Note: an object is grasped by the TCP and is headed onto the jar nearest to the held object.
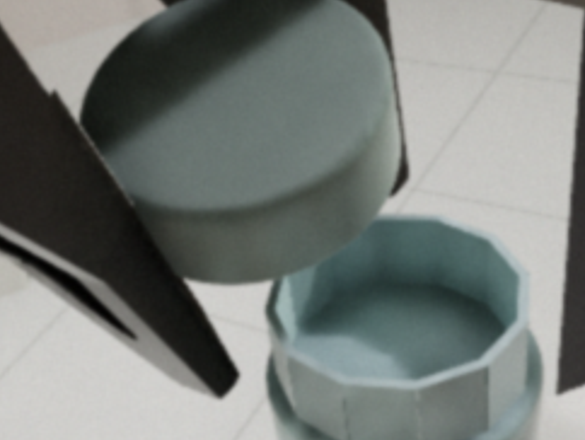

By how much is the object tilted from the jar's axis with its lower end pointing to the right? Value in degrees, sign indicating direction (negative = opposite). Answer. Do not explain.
4.0
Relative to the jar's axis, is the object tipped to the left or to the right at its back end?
Left
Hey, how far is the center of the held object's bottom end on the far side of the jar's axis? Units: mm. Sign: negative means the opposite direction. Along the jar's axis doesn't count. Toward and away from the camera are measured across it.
15
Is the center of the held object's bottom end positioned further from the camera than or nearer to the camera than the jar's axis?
Further
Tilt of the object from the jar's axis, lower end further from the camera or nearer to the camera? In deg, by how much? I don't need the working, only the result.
Further, 15.0 degrees
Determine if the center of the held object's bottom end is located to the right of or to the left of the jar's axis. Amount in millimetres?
Left, 17 mm
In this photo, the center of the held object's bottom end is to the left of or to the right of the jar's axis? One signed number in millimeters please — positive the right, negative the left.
-17
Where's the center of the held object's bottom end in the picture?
(252, 166)
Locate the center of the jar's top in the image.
(395, 292)
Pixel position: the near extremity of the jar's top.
(415, 387)
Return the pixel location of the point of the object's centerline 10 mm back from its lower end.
(237, 119)
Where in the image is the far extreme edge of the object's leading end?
(242, 64)
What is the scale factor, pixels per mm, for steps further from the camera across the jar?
4.9
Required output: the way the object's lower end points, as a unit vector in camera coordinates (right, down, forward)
[0.24, 0.54, 0.81]
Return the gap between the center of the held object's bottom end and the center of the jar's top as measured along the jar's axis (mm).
13 mm
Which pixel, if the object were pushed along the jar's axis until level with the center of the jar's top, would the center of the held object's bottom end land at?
(265, 240)
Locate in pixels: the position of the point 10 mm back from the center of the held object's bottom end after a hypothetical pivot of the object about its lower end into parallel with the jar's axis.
(242, 106)
